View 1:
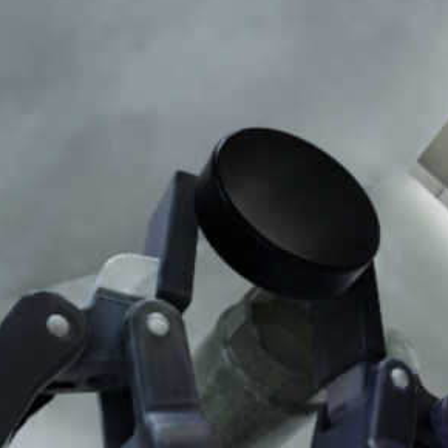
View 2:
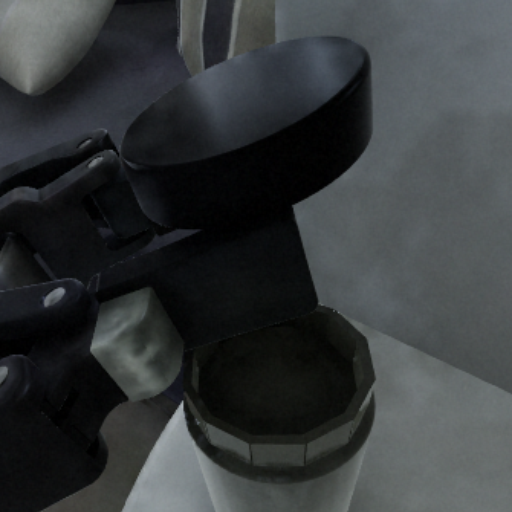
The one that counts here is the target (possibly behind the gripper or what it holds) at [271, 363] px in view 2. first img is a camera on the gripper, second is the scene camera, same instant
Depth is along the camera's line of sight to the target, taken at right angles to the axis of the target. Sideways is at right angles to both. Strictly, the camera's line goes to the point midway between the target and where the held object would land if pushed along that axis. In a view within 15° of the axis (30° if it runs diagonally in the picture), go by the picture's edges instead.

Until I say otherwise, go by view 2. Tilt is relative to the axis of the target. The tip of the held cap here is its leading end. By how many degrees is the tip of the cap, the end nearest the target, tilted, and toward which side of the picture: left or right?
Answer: 9° to the right

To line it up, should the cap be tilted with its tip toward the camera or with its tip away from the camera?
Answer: Tilt it 4° with its tip away from the camera.

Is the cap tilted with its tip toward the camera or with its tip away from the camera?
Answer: It's tilted 4° with its tip toward the camera.

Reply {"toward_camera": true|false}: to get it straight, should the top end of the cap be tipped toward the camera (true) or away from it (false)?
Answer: {"toward_camera": true}

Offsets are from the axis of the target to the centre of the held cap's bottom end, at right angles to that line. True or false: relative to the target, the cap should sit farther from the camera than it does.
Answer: False

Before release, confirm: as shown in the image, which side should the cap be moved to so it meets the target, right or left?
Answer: Right
